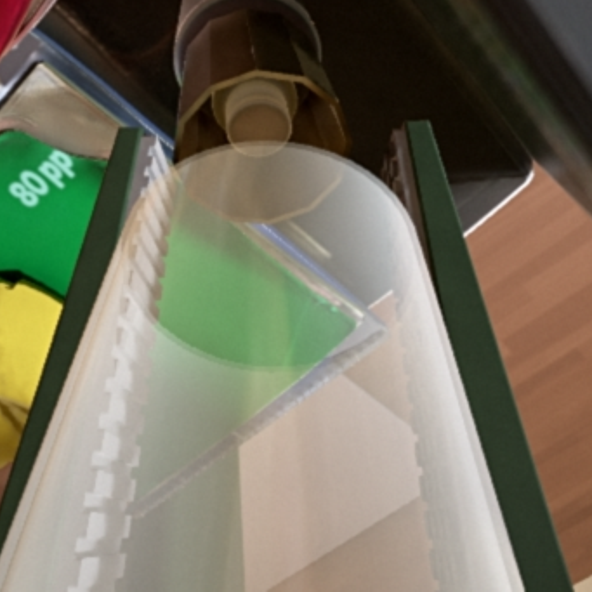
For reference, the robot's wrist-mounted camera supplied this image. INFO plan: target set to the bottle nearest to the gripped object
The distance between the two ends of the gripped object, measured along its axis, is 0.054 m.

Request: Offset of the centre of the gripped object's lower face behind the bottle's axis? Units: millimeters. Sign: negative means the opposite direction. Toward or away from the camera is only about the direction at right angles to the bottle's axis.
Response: -4.1
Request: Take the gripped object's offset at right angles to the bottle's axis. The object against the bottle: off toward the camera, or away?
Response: toward the camera
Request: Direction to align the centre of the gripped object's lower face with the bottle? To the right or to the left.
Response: Right
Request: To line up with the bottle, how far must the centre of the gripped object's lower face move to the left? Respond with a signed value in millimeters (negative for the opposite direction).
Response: -2.1
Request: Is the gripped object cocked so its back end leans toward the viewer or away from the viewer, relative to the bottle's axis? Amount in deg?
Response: 0°
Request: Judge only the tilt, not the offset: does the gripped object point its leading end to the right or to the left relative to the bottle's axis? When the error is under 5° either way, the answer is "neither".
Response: Right
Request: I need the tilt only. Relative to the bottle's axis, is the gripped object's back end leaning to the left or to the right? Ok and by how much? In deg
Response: Left, 7°
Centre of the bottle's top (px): [263, 153]
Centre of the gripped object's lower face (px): [269, 267]
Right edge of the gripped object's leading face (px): [420, 257]
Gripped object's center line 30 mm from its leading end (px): [261, 483]
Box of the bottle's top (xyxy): [173, 71, 350, 224]
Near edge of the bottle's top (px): [251, 72]
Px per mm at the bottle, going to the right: 4.4
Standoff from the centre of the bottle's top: 38.0 mm
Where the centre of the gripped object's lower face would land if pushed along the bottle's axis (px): [251, 139]
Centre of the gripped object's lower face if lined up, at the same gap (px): [285, 284]
